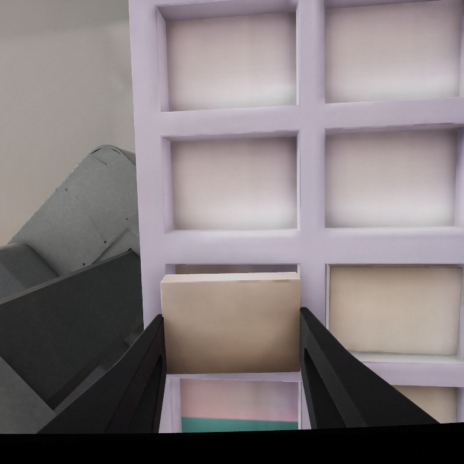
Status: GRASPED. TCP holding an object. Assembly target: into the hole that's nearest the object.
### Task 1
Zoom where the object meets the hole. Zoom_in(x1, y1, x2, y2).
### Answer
zoom_in(100, 140, 350, 390)
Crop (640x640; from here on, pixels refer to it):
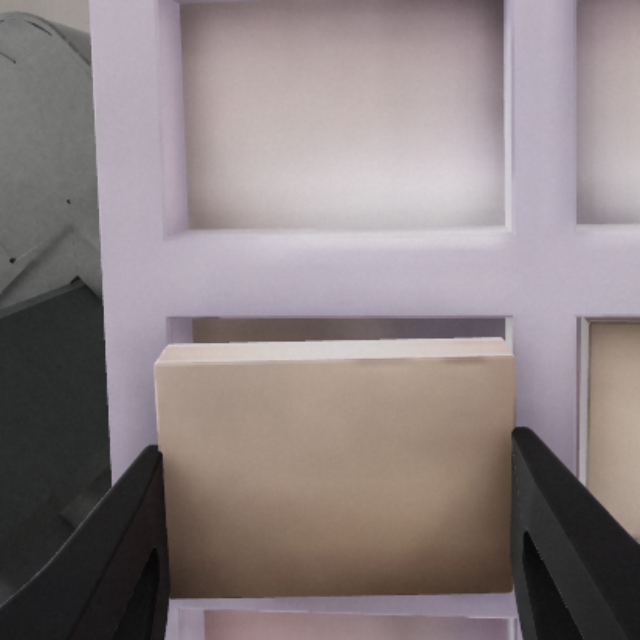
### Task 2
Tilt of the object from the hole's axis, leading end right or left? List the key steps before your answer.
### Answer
Leading end at (337, 453)
10 mm back along its center line: (337, 481)
If it were straight, that would be at (330, 477)
The difference has a component of 7.7 px right
At about 6.8 px/mm, that's 7.7 / 6.8 = 1.1 mm
Its tail end leans asin(1.1 / 10) = 6° that way, so its leading end points left
So: Left
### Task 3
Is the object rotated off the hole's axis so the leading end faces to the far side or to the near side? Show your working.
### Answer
Leading end at (337, 453)
10 mm back along its center line: (337, 481)
If it were straight, that would be at (330, 477)
The difference has a component of 2.6 px to the far side
At about 6.49 px/mm, that's 2.6 / 6.49 = 0.4 mm
Its tail end leans asin(0.4 / 10) = 2° that way, so its leading end points to the near side
So: Near side
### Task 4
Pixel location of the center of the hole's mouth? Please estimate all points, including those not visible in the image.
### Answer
(340, 440)
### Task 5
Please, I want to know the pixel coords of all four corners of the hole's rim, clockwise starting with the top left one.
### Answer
(167, 317), (514, 316), (515, 564), (177, 555)
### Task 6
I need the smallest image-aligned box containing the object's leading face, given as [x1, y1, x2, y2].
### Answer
[166, 336, 503, 565]
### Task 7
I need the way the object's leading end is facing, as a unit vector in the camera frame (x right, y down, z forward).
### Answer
[0.01, -0.17, 0.99]
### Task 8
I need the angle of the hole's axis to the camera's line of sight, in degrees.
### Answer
20 deg
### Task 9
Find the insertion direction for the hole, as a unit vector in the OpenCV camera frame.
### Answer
[0.10, -0.10, 0.99]
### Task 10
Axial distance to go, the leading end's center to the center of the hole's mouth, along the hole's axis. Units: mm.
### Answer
5.5 mm
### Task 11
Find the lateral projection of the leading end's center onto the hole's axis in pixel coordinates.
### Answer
(336, 451)
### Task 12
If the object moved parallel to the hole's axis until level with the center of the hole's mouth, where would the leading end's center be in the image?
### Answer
(341, 442)
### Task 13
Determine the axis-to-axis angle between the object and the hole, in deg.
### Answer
7 deg
